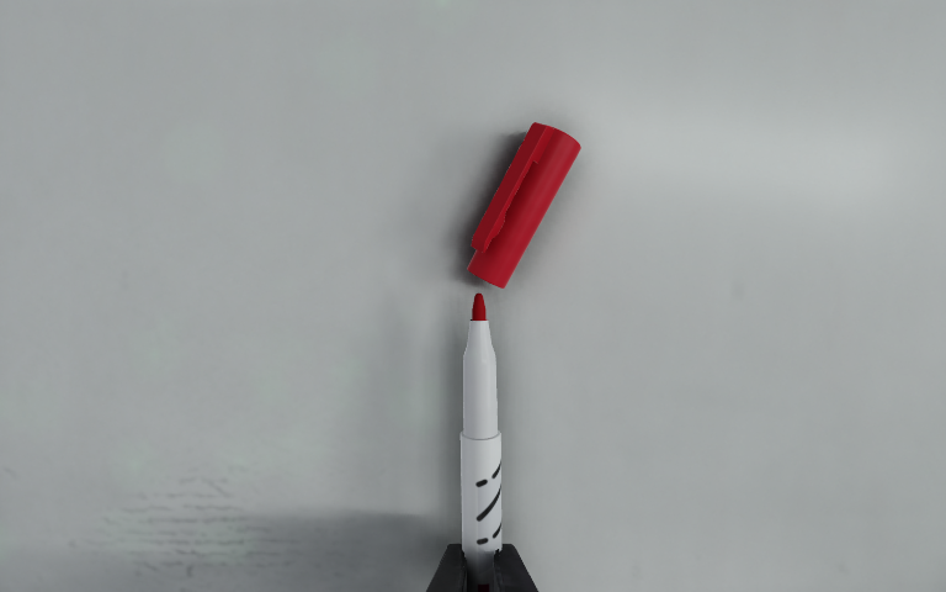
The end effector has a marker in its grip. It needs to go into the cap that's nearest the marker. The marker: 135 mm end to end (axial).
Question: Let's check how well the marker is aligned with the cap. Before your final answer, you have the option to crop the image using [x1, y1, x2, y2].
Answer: [360, 240, 530, 410]
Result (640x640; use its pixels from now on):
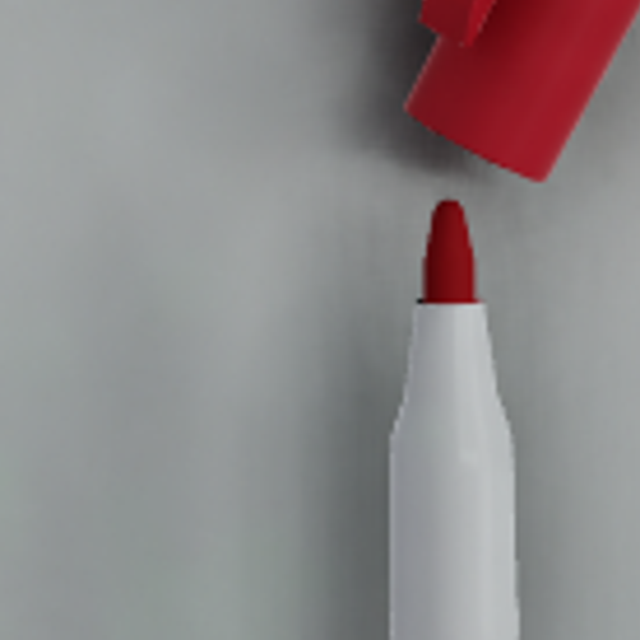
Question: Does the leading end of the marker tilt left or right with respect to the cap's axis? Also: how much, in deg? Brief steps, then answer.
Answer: Leading end at (448, 198)
20 mm back along its center line: (452, 503)
If it were straight, that would be at (309, 468)
The difference has a component of 142.9 px right
At about 15.22 px/mm, that's 142.9 / 15.22 = 9.4 mm
Its rear end leans asin(9.4 / 20) = 28° that way, so its leading end points left
So: left, 28°
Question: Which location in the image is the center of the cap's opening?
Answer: (473, 146)
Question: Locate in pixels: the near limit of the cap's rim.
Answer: (471, 151)
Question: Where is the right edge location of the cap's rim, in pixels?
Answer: (535, 179)
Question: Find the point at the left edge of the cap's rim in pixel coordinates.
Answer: (412, 114)
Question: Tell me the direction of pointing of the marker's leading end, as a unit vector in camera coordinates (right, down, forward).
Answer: [-0.01, -0.99, -0.10]
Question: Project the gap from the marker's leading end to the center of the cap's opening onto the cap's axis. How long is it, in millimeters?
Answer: 3.2 mm
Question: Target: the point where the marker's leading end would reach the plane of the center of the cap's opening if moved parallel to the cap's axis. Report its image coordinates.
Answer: (471, 154)
